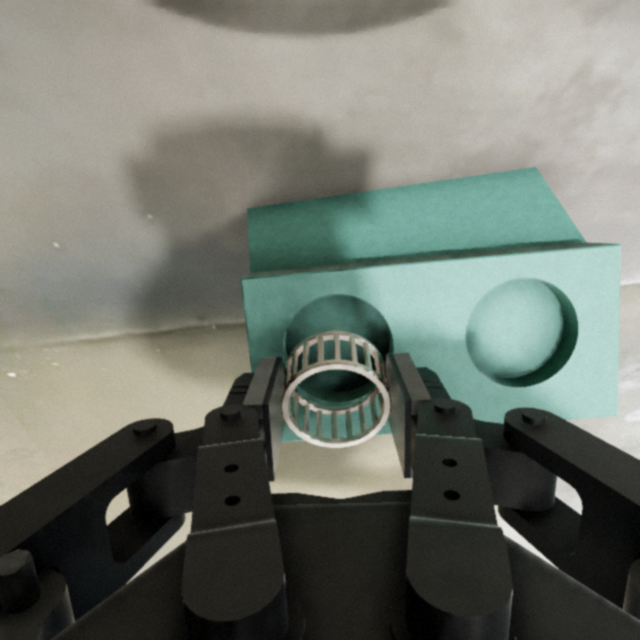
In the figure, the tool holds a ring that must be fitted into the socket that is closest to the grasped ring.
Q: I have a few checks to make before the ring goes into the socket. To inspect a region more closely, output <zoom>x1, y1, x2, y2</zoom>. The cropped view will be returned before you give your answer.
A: <zoom>240, 280, 460, 500</zoom>
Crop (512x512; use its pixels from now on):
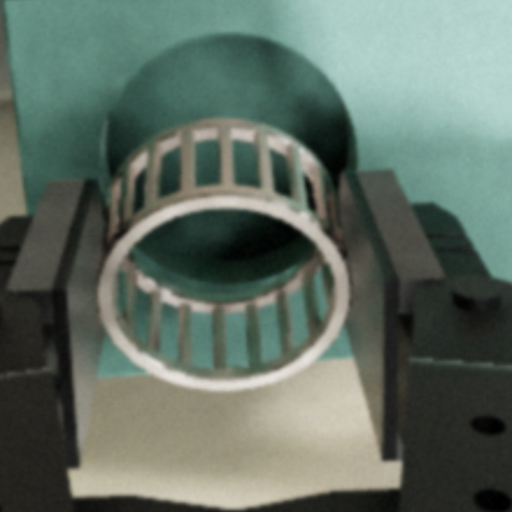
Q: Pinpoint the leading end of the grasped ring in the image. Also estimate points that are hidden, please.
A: [220, 215]
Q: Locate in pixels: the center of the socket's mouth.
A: [228, 161]
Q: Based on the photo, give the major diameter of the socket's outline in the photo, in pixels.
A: 258 px
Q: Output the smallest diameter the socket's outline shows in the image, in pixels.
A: 249 px
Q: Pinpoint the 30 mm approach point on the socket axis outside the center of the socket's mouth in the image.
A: [234, 219]
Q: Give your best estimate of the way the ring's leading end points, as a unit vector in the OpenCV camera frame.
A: [0.00, -0.51, 0.86]
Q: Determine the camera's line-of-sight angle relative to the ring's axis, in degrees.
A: 37°
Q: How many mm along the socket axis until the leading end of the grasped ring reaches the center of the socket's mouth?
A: Hard to tell when looking along the axis: probably 5 to 23 mm. A side view would help.
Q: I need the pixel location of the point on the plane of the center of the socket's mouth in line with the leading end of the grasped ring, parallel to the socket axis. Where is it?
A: [219, 201]
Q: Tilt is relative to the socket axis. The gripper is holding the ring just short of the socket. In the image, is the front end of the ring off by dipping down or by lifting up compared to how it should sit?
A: up
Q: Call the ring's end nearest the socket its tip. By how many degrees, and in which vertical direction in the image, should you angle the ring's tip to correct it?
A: 20° down
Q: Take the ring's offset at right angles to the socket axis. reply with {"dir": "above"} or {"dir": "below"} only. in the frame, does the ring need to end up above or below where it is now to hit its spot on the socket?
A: {"dir": "above"}
